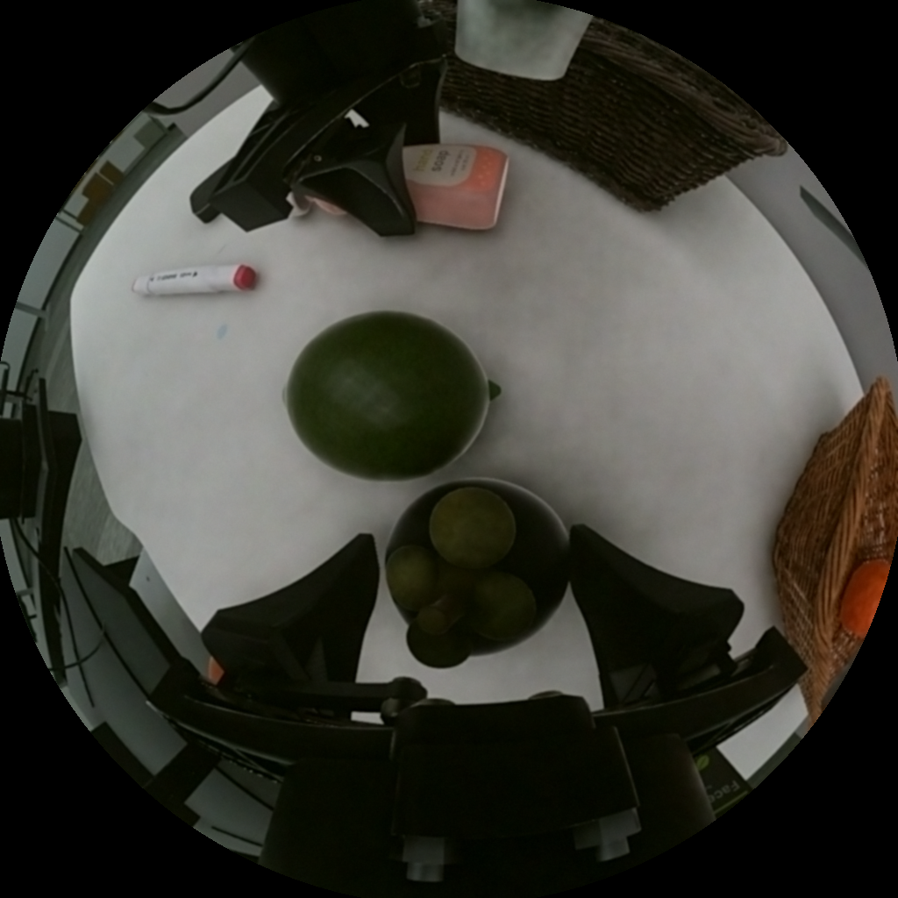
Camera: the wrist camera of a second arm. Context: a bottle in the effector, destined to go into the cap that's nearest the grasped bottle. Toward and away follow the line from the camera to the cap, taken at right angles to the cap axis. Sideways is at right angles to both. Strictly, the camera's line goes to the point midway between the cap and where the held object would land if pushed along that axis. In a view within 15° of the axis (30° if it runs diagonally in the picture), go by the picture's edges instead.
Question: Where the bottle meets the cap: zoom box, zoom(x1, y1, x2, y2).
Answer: zoom(260, 150, 360, 250)
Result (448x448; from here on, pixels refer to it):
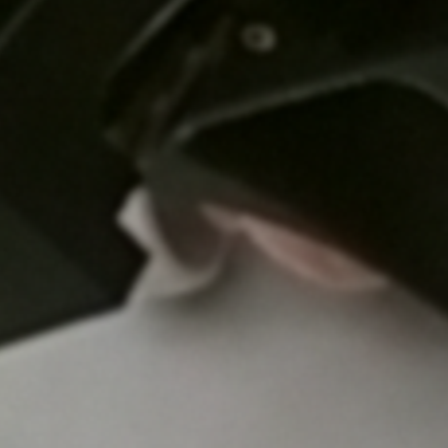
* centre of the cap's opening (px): (187, 192)
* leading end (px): (232, 164)
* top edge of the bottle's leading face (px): (229, 100)
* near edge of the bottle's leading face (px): (192, 173)
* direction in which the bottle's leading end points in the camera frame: [-0.97, -0.22, 0.05]
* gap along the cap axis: 7 mm
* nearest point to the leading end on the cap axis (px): (235, 179)
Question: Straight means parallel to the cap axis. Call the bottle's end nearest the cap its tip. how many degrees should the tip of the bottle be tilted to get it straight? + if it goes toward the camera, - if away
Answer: +12°
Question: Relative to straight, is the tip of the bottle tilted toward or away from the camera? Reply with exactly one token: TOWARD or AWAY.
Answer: AWAY
